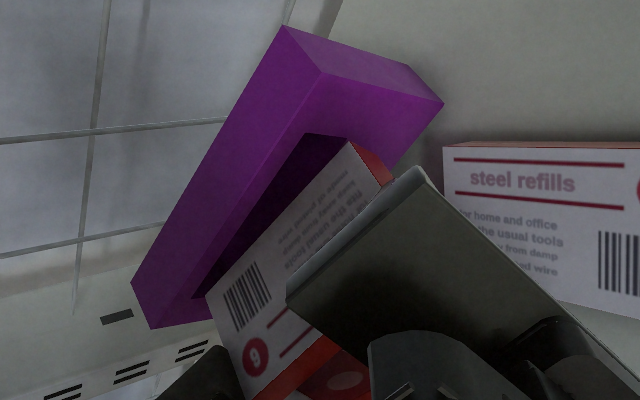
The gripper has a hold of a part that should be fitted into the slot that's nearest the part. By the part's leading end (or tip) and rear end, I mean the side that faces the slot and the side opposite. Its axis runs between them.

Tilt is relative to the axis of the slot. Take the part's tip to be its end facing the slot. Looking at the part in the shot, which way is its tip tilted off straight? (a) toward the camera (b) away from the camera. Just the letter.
b

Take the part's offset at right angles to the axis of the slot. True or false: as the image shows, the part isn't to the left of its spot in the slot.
True

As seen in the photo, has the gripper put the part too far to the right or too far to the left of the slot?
It has put it too far to the right.

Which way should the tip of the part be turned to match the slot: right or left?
Left

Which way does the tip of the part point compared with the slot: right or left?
Right

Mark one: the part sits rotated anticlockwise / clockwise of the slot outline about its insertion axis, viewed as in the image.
clockwise
